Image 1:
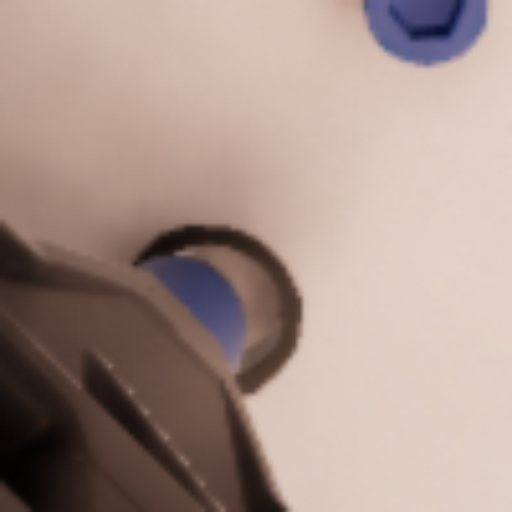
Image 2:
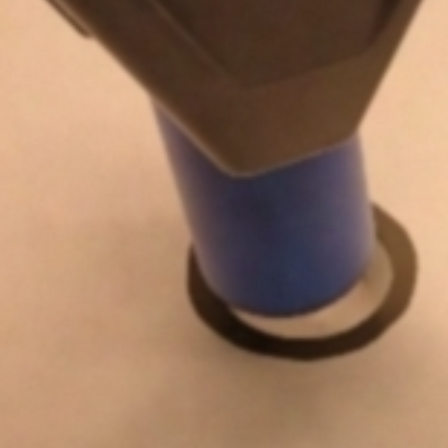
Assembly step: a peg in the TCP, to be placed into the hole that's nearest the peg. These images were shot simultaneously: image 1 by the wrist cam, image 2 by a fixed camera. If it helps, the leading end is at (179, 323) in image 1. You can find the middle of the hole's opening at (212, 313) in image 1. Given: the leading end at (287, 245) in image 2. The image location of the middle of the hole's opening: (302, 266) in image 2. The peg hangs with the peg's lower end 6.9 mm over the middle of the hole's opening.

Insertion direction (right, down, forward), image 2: [-0.06, 0.64, 0.76]
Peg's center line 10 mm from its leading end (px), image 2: (272, 181)
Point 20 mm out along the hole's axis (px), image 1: (193, 389)
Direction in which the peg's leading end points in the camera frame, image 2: [0.08, 0.56, 0.83]
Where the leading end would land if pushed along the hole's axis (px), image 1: (185, 299)
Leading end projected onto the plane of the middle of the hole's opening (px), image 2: (286, 292)
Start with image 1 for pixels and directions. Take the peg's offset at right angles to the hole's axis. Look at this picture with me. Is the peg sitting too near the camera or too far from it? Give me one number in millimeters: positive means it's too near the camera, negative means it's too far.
+0.7 mm
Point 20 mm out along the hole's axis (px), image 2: (306, 120)
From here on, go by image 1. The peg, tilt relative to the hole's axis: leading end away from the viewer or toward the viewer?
Away
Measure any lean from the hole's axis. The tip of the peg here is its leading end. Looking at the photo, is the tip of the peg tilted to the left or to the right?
To the right.
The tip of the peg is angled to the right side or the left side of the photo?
It is angled to the right side.
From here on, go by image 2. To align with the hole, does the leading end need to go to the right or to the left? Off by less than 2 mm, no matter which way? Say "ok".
ok
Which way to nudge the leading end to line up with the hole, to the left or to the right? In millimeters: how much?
Right, 1.5 mm
